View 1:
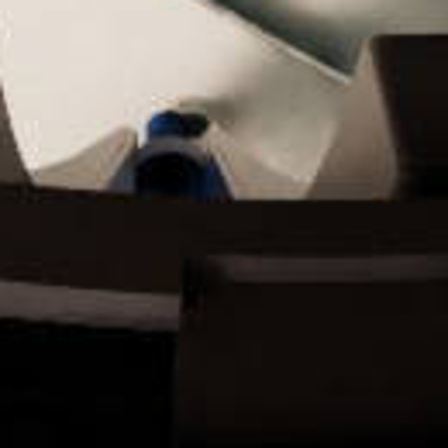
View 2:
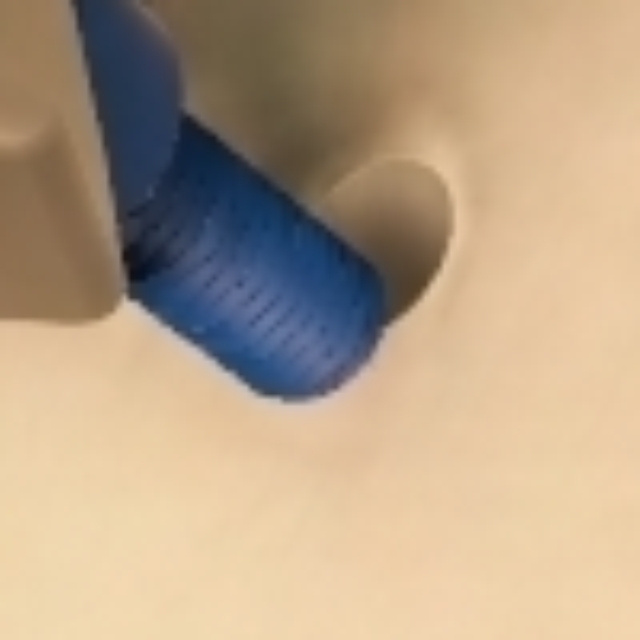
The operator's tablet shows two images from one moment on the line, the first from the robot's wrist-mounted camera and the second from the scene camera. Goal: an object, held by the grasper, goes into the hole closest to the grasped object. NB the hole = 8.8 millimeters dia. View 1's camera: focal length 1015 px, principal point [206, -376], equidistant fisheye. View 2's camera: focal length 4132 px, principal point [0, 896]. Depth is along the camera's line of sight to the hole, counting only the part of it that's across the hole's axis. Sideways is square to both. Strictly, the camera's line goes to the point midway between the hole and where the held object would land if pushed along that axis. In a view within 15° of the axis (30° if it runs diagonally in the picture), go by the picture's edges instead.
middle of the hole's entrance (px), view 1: [192, 136]
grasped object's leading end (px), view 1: [167, 129]
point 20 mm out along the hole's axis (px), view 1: [199, 167]
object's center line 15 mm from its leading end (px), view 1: [168, 158]
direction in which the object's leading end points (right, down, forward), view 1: [-0.05, 0.15, 0.99]
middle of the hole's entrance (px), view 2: [370, 246]
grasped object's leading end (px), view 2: [312, 327]
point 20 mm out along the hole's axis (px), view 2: [101, 51]
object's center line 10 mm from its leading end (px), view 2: [194, 234]
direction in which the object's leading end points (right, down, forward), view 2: [0.58, 0.30, 0.75]
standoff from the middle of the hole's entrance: 1.6 mm
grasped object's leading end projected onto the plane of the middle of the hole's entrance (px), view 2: [332, 341]
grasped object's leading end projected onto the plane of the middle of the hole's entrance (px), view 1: [167, 127]
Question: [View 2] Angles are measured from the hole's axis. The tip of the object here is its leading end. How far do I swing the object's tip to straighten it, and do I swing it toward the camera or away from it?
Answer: 4°, toward the camera
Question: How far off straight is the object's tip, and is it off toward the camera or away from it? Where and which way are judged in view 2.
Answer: 4°, away from the camera
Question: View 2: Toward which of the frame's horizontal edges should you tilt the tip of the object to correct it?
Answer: Toward the top edge
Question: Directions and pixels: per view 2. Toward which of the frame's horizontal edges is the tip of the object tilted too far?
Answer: Toward the bottom edge
